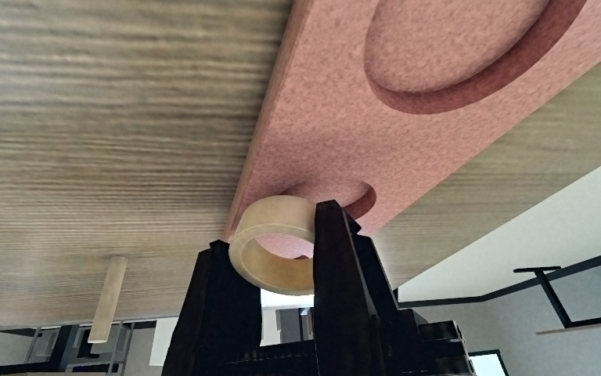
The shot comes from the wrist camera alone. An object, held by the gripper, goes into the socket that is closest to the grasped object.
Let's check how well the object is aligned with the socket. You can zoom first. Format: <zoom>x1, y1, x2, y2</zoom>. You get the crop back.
<zoom>170, 50, 470, 350</zoom>
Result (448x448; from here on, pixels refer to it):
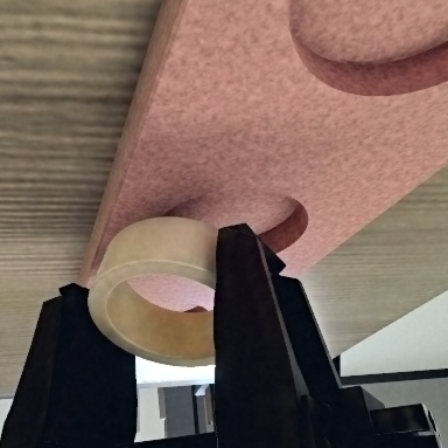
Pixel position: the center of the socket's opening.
(229,233)
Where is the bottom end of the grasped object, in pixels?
(180,273)
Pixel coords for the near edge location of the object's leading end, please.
(176,214)
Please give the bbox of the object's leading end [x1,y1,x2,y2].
[106, 215, 257, 320]
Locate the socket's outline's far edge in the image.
(229,266)
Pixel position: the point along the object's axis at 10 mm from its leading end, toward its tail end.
(174,304)
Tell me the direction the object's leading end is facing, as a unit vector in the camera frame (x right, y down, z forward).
[0.13, -0.62, 0.78]
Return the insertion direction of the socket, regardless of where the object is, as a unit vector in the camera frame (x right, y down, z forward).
[-0.09, -0.84, 0.54]
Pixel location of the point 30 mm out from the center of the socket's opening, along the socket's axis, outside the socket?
(246,340)
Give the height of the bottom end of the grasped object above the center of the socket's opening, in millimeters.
11.7
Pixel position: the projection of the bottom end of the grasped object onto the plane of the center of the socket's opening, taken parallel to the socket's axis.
(177,235)
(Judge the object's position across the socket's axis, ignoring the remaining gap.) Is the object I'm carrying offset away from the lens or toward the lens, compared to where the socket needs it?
It's offset toward the lens.
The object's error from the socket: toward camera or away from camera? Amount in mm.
Toward camera, 2.6 mm.
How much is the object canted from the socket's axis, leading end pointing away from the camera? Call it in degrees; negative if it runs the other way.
+20
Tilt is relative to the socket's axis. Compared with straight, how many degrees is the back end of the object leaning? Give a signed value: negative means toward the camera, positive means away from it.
-20°
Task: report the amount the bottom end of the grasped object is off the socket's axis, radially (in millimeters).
14.9
